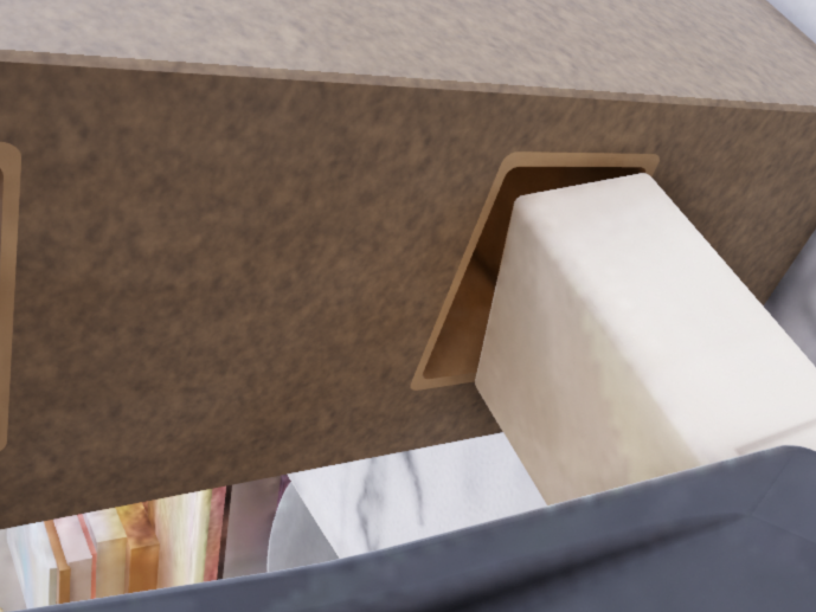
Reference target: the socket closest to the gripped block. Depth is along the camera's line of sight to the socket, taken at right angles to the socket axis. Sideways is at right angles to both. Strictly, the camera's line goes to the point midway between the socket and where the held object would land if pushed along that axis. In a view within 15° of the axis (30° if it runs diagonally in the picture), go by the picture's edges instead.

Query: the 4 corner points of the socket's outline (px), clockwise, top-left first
[509, 166], [649, 167], [547, 361], [419, 380]
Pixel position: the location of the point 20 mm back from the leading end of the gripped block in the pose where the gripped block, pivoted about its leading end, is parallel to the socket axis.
[667, 438]
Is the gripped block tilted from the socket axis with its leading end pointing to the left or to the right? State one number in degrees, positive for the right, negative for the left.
0.0
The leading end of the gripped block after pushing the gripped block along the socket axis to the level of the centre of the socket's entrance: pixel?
[543, 265]
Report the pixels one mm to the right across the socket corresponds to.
10.2
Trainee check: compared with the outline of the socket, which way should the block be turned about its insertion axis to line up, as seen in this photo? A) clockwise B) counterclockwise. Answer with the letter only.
A
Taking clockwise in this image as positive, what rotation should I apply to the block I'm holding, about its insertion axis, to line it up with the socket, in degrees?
+11.2°
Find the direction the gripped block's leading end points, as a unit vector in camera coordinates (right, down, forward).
[-0.49, -0.69, 0.53]
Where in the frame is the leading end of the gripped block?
[554, 281]
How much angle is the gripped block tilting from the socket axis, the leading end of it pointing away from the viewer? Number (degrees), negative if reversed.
0.8
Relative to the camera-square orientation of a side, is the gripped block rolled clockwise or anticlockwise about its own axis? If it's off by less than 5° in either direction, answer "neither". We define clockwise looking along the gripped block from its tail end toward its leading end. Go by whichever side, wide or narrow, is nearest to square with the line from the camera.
Clockwise
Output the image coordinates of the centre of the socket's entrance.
[531, 277]
